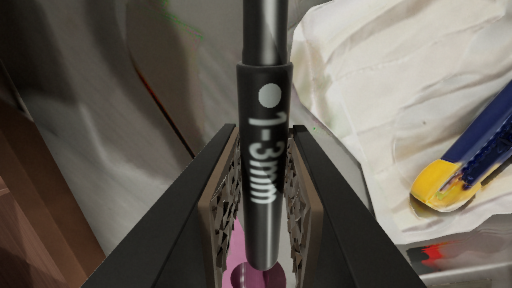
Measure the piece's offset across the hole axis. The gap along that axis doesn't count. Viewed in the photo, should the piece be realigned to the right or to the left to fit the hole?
Left

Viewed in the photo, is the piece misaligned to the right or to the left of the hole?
Right

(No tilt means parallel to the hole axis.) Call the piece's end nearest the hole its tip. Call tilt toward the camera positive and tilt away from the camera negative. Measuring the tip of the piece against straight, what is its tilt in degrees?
-14°

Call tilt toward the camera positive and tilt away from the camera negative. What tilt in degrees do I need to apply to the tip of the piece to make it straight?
+14°
